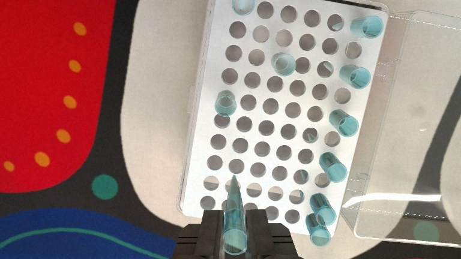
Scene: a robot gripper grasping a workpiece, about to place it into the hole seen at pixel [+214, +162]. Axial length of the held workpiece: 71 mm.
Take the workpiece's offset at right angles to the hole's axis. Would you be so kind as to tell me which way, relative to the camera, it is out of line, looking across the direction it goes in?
Away from the camera
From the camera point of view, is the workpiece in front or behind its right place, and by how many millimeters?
Behind, 5.9 mm
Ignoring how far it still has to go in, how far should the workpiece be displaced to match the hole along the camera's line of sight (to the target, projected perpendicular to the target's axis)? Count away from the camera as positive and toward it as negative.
-5.9 mm
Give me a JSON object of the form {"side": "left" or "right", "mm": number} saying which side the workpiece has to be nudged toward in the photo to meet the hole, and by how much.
{"side": "left", "mm": 9.4}
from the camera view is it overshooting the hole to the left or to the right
to the right
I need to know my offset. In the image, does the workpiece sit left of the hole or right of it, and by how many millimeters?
Right of it, 9.4 mm
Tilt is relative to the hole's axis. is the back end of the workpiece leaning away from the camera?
no
